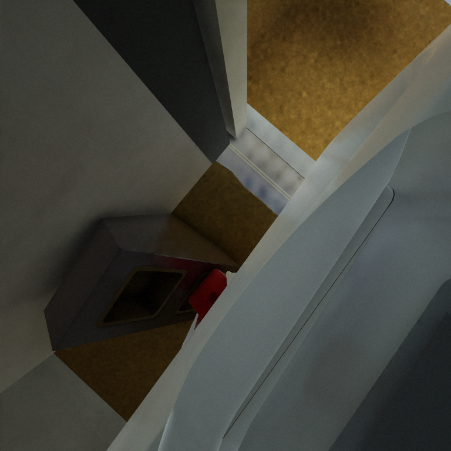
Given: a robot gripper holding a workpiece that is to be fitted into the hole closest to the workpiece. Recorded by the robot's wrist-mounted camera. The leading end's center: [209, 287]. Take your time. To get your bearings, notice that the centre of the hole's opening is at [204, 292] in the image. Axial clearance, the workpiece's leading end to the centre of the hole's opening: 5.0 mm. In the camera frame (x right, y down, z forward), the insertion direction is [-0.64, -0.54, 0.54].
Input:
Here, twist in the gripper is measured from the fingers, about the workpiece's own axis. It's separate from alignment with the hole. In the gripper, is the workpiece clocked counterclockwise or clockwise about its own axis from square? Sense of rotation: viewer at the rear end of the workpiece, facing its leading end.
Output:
Clockwise
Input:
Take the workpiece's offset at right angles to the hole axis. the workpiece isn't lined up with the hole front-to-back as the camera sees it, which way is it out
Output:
forward, toward the camera
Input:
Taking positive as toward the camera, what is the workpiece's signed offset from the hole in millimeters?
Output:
+12 mm
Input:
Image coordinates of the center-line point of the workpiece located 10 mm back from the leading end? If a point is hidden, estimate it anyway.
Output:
[217, 295]
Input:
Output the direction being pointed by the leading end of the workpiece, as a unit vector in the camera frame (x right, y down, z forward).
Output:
[-0.64, -0.50, 0.59]
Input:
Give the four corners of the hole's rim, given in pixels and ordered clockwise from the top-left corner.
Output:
[203, 274], [228, 276], [204, 307], [177, 311]
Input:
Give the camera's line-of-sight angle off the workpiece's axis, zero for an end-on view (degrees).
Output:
62 degrees
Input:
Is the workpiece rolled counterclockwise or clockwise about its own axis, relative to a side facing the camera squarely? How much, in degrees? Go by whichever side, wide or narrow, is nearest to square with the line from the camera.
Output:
Counterclockwise, 12 degrees
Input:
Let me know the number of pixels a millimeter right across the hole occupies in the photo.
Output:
1.2
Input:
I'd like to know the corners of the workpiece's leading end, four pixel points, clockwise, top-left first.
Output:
[214, 266], [229, 276], [206, 304], [186, 299]
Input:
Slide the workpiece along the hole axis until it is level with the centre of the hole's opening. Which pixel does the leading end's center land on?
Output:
[206, 282]
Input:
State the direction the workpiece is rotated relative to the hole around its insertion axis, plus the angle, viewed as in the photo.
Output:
clockwise, 13°
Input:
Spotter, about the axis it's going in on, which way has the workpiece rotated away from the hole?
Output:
Clockwise
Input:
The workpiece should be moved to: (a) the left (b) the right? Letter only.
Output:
a
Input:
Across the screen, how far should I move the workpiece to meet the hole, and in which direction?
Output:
6 mm to the left
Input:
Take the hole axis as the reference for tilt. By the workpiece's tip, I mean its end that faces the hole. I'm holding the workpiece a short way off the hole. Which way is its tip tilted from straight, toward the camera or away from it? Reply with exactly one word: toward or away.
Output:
away
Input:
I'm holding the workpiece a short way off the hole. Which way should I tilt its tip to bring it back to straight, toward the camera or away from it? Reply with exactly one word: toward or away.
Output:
toward
